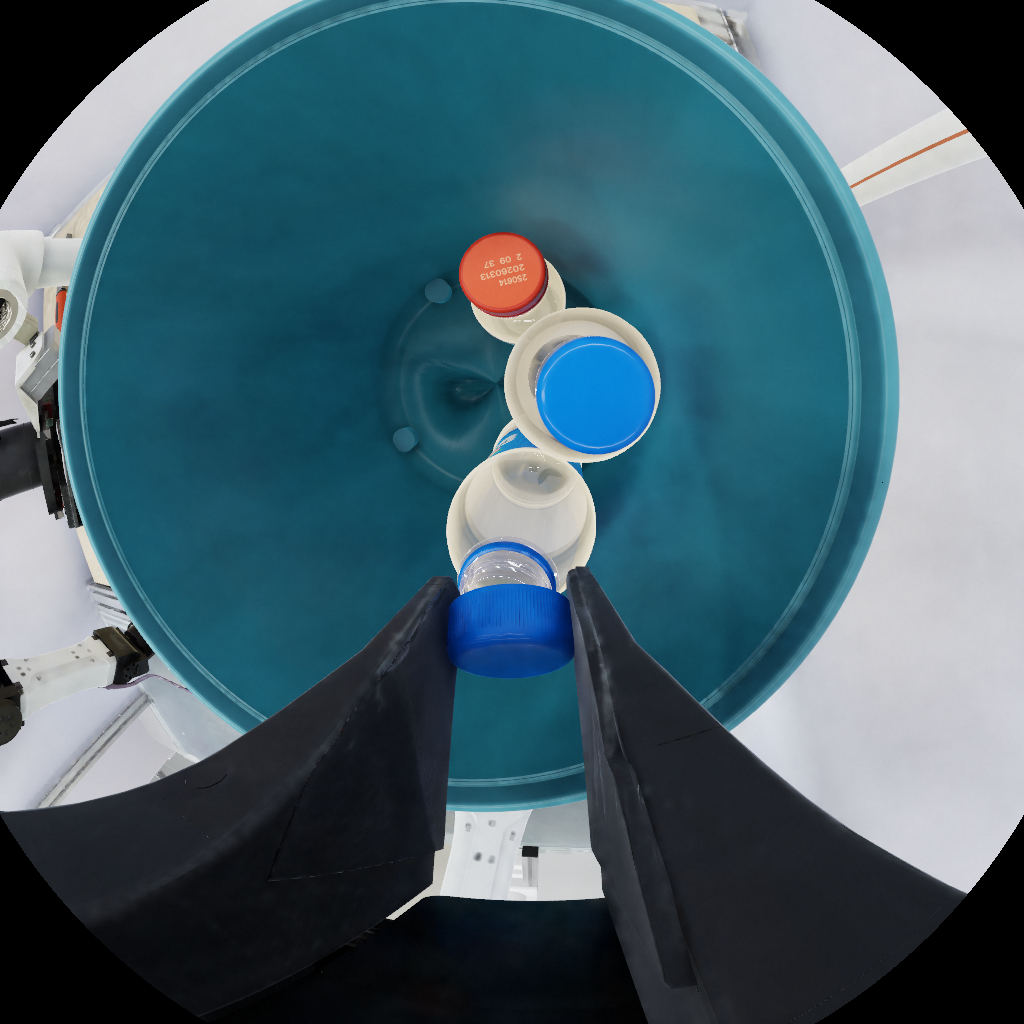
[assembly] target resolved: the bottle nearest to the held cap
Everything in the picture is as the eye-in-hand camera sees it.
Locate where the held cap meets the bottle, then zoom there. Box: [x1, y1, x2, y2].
[380, 480, 640, 740]
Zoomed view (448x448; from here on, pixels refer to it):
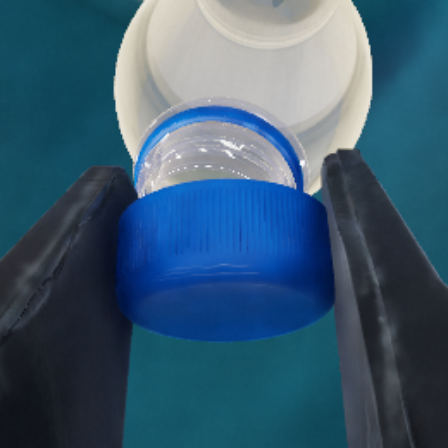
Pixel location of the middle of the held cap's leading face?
[225, 230]
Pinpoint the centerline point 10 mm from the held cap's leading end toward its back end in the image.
[226, 295]
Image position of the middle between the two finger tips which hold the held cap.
[218, 148]
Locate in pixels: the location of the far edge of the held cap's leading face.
[204, 270]
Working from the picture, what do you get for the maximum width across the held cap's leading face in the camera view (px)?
213 px
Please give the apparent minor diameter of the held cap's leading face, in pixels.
93 px
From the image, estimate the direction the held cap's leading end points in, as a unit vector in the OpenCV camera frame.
[-0.02, -0.77, 0.64]
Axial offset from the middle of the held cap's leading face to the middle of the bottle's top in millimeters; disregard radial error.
11.4 mm
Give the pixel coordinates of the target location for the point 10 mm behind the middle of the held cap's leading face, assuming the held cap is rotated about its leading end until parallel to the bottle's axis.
[216, 273]
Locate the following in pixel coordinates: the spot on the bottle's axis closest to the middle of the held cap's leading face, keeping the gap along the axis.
[198, 269]
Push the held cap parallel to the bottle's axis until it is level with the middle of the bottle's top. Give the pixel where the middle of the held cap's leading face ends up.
[233, 189]
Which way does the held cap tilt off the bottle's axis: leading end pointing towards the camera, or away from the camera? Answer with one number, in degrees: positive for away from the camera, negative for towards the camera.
-28
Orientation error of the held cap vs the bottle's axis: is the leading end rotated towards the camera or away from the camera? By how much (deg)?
Towards, 28 deg
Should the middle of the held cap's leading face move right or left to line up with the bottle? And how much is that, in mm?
Left, 2.5 mm
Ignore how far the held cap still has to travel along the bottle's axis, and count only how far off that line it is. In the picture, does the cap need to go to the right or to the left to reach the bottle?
It needs to go to the left.
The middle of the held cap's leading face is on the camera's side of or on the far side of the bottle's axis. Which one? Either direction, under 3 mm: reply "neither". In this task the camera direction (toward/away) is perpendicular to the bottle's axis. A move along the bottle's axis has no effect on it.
Camera's side
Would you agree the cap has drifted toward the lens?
Yes
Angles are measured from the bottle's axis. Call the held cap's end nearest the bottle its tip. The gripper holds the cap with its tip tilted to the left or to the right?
The tip is tilted to the left.
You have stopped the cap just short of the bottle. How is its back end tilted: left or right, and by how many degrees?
Right, 12°
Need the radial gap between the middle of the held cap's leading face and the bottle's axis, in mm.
8.5 mm
